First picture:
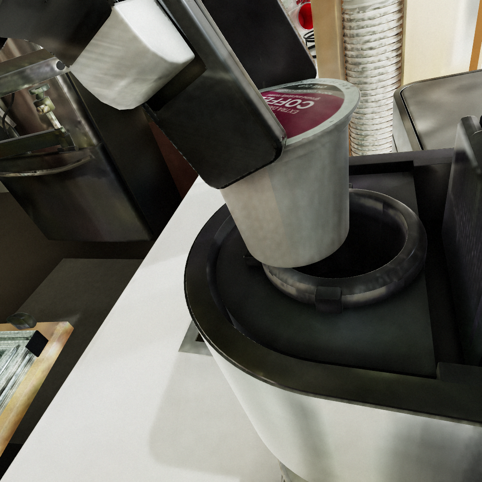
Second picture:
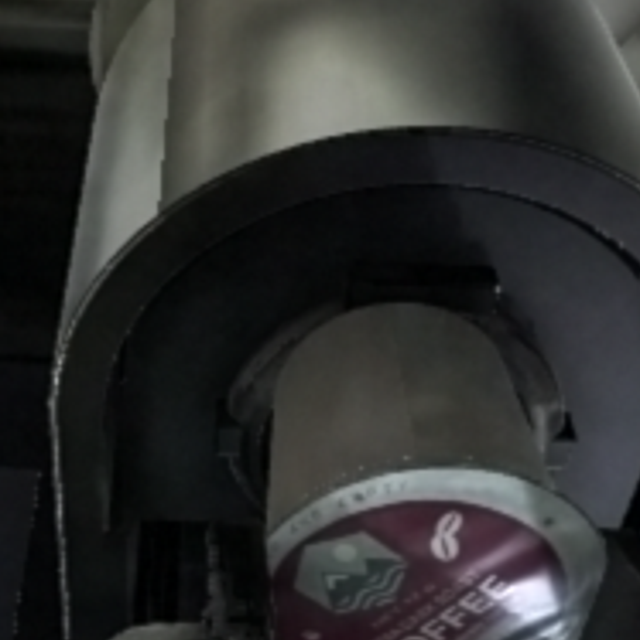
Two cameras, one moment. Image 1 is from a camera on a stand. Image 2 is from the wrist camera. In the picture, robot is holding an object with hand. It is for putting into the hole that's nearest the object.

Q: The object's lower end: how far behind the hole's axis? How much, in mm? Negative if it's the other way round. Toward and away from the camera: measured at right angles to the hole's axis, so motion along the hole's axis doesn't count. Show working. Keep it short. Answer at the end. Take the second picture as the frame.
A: The second picture: leading end at [389, 394], hole at [394, 450]
The first picture: leading end at [296, 232], hole at [336, 229]
Let g be the gap along the axis, d the offset away from the second picture's camera, and s the offset to the right in the second picture
s ≈ 0.3 mm
In the second picture it looks -9.1 mm out along the axis: 0.69 g + 0.72 d = -9.1
In the first picture it looks -14.1 mm across the axis (right is positive): 1.0 d - 0.09 s = -14.1
Solving: g = 1.5 mm, d = -14.1 mm
=> -14.1
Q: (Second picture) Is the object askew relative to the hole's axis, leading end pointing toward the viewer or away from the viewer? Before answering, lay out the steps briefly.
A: If it were straight, the object would be seen about 41° from end-on
It's seen about 40° from end-on
Its tail end leans 41 - 40 = 1° toward the viewer, so its leading end points away from the viewer
=> Away
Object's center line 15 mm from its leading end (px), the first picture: [287, 198]
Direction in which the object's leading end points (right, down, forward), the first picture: [0.28, 0.75, 0.60]
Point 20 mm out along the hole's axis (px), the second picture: [406, 536]
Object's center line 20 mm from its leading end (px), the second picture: [403, 478]
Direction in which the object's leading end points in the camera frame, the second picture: [-0.01, -0.68, 0.74]
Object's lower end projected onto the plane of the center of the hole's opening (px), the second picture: [388, 388]
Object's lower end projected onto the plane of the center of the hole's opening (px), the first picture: [296, 235]
